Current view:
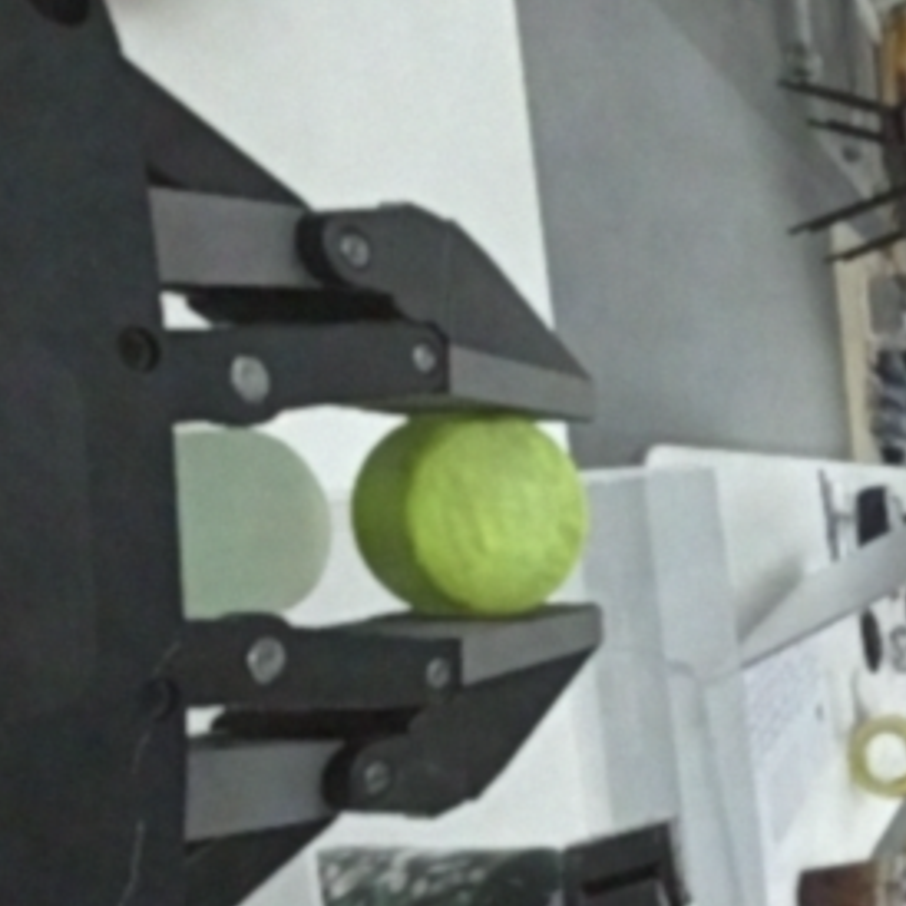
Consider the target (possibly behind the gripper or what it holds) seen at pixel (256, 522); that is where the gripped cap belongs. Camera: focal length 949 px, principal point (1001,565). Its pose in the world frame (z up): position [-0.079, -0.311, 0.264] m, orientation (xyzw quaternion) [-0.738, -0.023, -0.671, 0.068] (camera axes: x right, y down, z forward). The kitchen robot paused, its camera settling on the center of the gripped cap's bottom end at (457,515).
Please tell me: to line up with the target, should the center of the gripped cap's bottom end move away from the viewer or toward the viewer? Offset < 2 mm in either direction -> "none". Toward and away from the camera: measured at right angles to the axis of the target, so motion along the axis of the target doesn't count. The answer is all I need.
Toward
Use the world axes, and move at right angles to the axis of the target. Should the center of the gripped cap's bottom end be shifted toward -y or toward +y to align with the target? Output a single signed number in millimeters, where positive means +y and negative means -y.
-2.5
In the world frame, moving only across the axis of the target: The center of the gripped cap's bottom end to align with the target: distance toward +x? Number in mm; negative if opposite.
-15.3
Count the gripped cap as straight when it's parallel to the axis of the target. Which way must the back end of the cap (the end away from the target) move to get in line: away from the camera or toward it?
Away from the camera
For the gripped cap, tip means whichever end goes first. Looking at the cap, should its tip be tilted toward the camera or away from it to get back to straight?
toward
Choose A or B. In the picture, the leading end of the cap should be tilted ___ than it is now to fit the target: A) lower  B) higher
A
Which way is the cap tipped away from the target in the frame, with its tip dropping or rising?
rising
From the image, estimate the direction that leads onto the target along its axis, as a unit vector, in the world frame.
[0.00, 0.00, -1.00]
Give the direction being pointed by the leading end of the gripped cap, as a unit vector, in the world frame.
[0.36, 0.12, -0.93]
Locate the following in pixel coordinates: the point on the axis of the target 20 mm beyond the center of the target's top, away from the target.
(393,512)
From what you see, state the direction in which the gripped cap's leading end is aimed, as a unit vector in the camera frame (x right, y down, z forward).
[-0.89, -0.01, 0.45]
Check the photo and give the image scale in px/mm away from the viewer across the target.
6.3
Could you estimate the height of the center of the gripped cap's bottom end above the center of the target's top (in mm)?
18.2
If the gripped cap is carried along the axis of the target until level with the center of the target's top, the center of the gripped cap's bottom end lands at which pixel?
(345,523)
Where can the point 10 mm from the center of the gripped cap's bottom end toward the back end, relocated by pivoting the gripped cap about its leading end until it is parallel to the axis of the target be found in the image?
(519,510)
